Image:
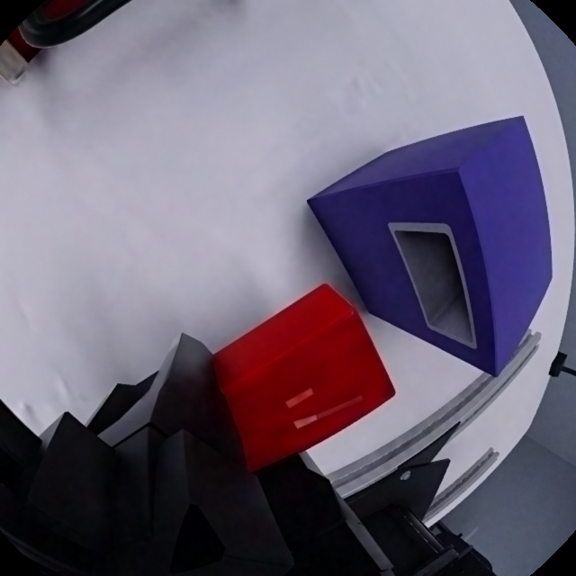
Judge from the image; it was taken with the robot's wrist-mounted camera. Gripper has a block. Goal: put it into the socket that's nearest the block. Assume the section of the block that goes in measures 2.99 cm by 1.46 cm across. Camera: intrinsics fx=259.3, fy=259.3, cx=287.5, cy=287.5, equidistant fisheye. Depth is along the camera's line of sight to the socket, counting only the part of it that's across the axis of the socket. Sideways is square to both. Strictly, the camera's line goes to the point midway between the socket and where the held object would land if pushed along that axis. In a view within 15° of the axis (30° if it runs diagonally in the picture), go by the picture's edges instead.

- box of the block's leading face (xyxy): [328, 278, 398, 395]
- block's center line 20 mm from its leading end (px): x=290, y=388
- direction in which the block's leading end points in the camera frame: [0.85, -0.53, 0.01]
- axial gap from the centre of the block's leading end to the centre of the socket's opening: 0.0231 m
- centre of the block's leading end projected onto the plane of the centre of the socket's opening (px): x=431, y=279
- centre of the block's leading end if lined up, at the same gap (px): x=374, y=350
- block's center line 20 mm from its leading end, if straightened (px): x=295, y=398
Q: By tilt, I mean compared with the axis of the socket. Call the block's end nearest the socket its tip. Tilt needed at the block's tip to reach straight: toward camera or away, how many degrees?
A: Away, 5°
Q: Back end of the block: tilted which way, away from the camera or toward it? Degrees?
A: Away from the camera, 5°
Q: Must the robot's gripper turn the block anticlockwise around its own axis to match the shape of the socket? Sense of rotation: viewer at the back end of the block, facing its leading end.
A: yes
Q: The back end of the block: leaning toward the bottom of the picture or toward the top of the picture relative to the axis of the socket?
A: up
